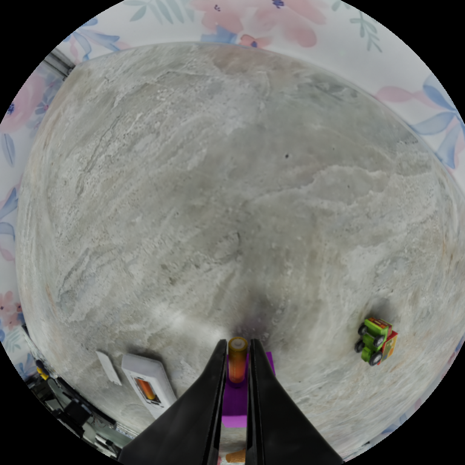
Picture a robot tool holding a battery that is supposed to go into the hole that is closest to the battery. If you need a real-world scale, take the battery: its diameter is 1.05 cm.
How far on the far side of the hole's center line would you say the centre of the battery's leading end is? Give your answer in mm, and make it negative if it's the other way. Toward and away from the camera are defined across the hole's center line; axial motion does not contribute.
2.0

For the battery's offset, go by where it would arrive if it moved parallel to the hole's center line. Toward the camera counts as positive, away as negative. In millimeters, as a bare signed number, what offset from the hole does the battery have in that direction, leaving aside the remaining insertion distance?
-2.0

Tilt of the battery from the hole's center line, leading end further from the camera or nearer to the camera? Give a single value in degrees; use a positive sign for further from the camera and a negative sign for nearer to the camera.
1

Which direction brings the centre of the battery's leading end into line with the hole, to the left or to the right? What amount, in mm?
0.5 mm left

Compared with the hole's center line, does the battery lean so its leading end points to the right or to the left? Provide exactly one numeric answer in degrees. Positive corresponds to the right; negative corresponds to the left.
-4

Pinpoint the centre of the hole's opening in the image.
[236, 380]

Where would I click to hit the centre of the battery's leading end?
[236, 377]

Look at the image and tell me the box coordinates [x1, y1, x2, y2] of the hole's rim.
[226, 373, 245, 388]

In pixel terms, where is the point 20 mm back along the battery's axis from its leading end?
[237, 364]

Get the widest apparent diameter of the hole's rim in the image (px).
19

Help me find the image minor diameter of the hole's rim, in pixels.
15

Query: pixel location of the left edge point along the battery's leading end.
[229, 378]

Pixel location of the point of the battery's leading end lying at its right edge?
[244, 376]

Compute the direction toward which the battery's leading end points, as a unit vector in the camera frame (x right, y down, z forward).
[0.00, 0.96, 0.29]

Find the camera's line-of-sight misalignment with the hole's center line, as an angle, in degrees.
26

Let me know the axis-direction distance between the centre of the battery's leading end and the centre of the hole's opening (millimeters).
1.6

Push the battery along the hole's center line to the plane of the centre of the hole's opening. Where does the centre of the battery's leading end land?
[236, 378]

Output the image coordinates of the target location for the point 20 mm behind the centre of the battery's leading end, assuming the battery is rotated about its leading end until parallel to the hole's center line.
[235, 363]
